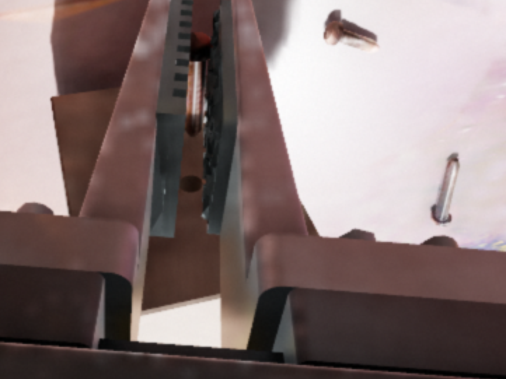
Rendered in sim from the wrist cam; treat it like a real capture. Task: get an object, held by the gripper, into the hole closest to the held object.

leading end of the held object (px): (193, 133)
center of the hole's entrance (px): (190, 183)
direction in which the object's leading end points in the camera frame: [-0.02, 0.76, 0.65]
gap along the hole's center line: 13.3 mm
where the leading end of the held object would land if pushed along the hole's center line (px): (191, 177)
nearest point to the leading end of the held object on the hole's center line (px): (192, 139)
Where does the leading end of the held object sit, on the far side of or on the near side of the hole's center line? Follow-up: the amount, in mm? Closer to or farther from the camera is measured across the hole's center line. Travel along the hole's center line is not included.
1.9 mm to the far side
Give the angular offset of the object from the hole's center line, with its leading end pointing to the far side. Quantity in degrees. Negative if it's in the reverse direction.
1
